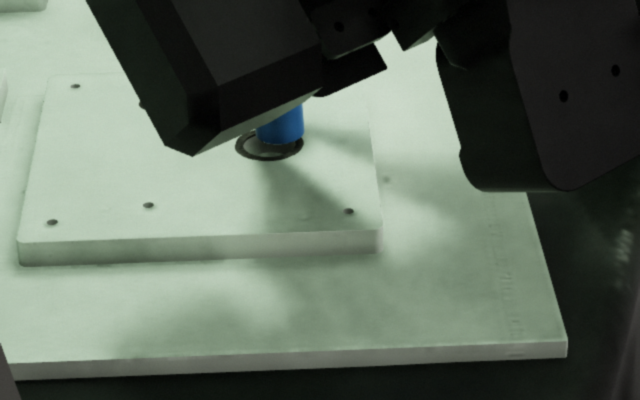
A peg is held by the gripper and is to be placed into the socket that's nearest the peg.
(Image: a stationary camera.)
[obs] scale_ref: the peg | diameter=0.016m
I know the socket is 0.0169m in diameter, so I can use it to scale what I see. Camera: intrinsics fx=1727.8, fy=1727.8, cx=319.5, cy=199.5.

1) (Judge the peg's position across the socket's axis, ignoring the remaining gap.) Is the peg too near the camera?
No

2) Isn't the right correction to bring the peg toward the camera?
Yes

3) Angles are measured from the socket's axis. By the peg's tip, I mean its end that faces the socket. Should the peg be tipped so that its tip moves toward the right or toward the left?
Its tip should move toward the left.

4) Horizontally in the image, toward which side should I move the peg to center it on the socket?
The left.

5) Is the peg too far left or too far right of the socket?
right

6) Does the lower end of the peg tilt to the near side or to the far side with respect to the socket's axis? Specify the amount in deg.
1° to the near side

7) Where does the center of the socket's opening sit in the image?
(269, 144)

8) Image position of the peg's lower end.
(280, 133)

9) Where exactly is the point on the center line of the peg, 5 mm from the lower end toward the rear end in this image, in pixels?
(279, 120)

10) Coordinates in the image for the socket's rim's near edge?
(269, 157)

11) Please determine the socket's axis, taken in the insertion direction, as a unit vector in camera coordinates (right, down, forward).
[0.02, 0.86, 0.52]

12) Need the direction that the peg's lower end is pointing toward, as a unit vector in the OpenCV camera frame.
[0.06, 0.86, 0.50]

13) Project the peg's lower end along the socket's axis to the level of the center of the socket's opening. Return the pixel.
(280, 139)

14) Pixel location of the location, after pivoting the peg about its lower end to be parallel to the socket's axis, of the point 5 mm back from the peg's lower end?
(279, 120)
